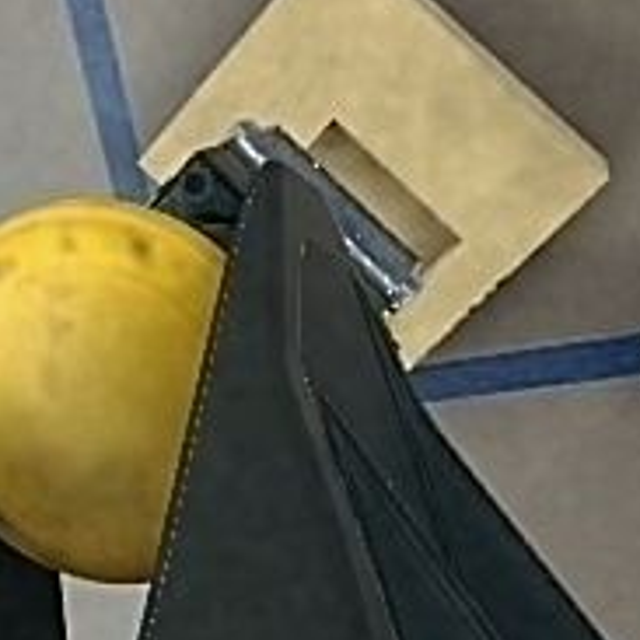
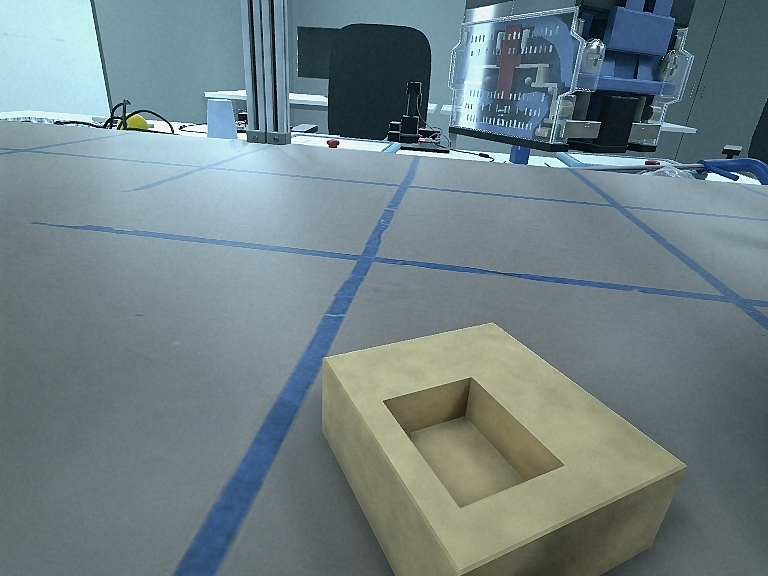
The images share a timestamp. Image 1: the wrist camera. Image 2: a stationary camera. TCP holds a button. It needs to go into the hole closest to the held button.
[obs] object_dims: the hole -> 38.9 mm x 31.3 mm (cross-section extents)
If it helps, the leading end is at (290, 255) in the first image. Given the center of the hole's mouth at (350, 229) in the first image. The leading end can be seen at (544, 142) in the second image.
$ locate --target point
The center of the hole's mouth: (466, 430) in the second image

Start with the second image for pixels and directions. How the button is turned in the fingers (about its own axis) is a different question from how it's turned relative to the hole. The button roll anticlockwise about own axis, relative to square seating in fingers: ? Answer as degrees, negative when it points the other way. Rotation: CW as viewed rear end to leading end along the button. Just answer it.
25

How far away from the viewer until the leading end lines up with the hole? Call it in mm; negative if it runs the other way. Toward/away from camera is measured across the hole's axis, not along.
-9

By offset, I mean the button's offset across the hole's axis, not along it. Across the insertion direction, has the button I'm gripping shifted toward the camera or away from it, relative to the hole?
It has shifted away from the camera.

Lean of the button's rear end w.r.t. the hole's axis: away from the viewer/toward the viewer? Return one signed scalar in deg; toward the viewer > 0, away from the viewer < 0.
-1
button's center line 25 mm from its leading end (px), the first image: (245, 288)
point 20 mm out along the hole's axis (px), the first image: (331, 246)
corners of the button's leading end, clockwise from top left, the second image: (445, 132), (537, 134), (661, 153), (555, 154)
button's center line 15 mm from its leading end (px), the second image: (559, 64)
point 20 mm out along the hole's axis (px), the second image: (477, 368)
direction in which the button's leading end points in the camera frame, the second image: [-0.06, 0.91, 0.40]
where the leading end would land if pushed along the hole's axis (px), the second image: (490, 413)
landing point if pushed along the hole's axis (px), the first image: (370, 187)
